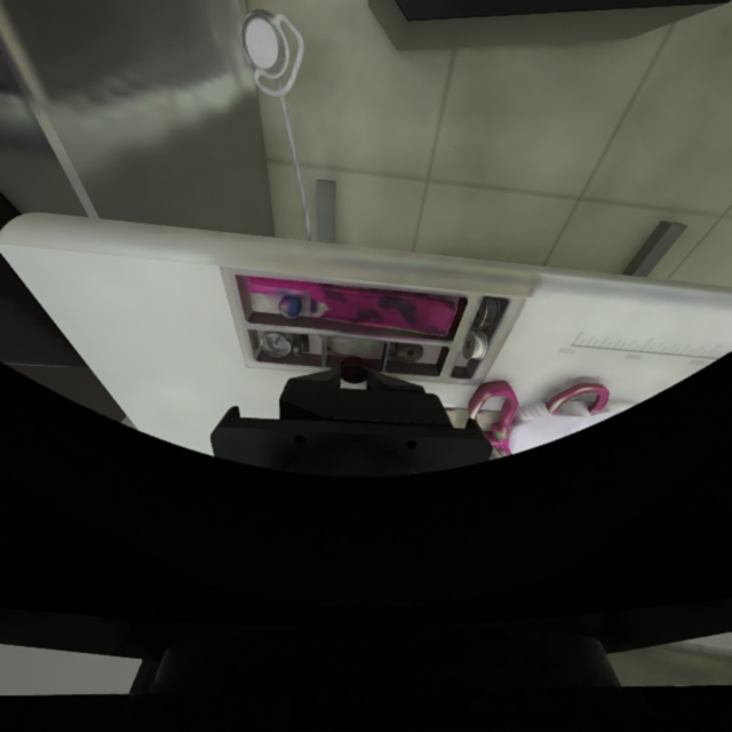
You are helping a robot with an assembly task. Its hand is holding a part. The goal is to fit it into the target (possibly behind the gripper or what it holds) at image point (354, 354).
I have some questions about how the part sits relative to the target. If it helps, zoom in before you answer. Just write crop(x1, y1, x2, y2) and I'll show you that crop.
crop(280, 310, 420, 450)
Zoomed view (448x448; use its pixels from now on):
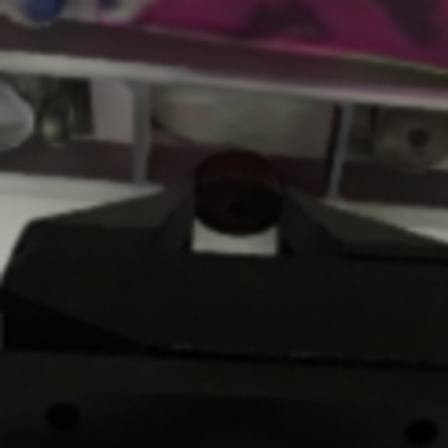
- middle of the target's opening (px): [239, 144]
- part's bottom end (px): [239, 180]
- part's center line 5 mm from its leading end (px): [238, 196]
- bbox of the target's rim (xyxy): [141, 82, 346, 199]
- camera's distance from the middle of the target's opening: 19.5 cm
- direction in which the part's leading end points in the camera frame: [0.01, -0.73, 0.68]
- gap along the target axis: 3.6 mm
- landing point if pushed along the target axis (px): [240, 170]
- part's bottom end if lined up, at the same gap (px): [238, 154]
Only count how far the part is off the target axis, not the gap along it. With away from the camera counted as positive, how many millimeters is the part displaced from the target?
7.7 mm
